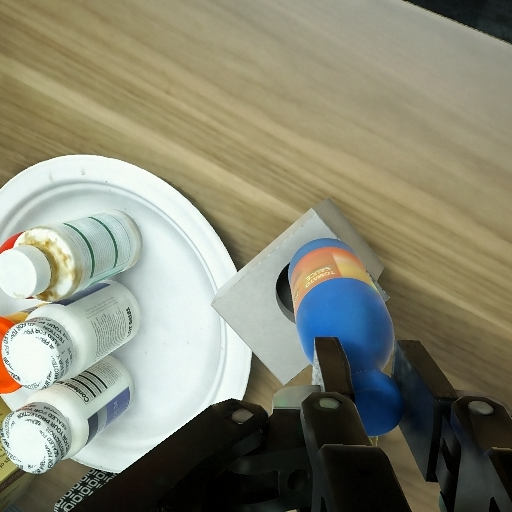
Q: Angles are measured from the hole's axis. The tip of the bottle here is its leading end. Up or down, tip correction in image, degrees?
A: Down 9.7°
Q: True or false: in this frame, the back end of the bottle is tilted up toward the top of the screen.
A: False
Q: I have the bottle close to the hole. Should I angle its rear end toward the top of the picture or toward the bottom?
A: Top
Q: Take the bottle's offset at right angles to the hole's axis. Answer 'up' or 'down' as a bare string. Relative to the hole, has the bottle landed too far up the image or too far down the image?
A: up
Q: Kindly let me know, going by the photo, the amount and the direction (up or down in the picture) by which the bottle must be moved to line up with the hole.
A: Down, 10 mm
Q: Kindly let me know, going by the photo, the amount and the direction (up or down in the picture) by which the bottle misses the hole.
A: Up, 10 mm
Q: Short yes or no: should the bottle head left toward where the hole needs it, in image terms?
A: Yes
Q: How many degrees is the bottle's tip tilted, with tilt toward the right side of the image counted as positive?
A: -2.4°
